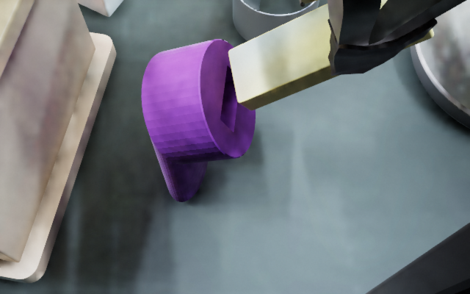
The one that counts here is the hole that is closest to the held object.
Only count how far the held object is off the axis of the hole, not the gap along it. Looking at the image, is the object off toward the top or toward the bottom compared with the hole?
It's off toward the top of the image.
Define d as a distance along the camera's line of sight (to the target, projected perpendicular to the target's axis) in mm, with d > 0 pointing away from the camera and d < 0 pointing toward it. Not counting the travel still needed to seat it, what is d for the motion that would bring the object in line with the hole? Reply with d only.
3.8
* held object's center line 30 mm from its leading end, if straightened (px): x=306, y=68
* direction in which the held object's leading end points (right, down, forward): [-0.85, 0.32, 0.41]
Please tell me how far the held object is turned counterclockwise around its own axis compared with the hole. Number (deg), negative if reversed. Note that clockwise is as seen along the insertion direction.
+10
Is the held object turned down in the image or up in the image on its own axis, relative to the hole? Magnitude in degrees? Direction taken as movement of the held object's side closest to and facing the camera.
down, 10°
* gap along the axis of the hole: 7.0 mm
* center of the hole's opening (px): x=230, y=98
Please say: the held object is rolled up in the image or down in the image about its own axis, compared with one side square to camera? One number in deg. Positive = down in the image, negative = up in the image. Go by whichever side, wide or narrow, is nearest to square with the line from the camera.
-31
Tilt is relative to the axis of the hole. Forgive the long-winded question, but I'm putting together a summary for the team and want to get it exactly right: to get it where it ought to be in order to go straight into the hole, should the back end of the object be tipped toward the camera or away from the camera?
Toward
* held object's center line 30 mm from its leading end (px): x=303, y=52
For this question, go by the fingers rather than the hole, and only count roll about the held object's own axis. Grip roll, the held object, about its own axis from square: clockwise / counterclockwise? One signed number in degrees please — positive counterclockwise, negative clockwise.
+5
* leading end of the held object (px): x=238, y=81
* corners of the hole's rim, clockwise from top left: x=227, y=64, x=240, y=79, x=233, y=132, x=220, y=119
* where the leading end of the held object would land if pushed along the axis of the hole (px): x=223, y=83
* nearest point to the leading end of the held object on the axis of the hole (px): x=245, y=96
